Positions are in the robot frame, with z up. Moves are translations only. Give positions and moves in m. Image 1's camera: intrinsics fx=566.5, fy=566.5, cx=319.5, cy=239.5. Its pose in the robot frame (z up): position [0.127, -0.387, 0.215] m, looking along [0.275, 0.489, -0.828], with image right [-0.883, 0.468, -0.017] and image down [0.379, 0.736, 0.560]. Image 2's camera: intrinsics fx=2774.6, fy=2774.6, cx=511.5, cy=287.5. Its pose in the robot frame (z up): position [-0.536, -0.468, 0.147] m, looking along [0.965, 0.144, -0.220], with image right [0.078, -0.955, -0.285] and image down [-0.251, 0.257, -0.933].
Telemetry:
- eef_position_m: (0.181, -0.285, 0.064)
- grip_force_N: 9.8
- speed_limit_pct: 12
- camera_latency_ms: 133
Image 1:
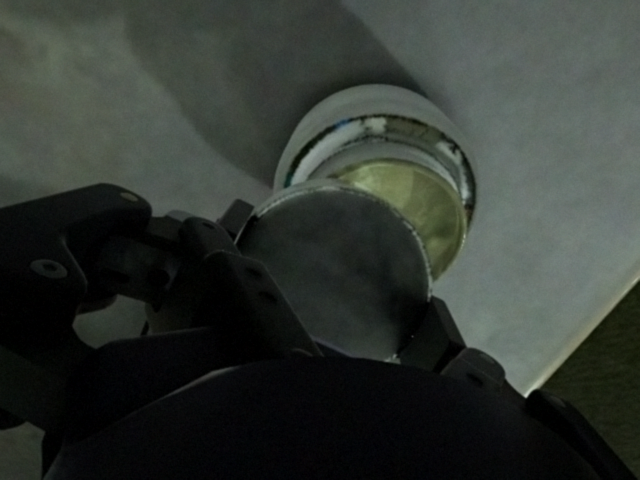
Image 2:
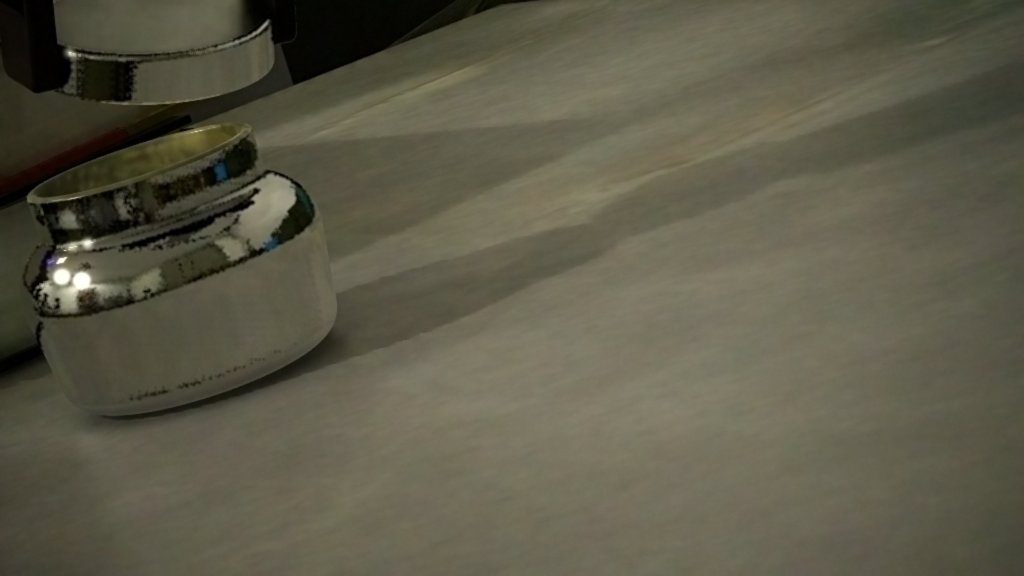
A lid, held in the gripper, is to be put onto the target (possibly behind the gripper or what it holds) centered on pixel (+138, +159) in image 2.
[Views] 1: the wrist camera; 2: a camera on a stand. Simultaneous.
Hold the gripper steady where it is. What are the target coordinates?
(0.181, -0.285, 0.064)
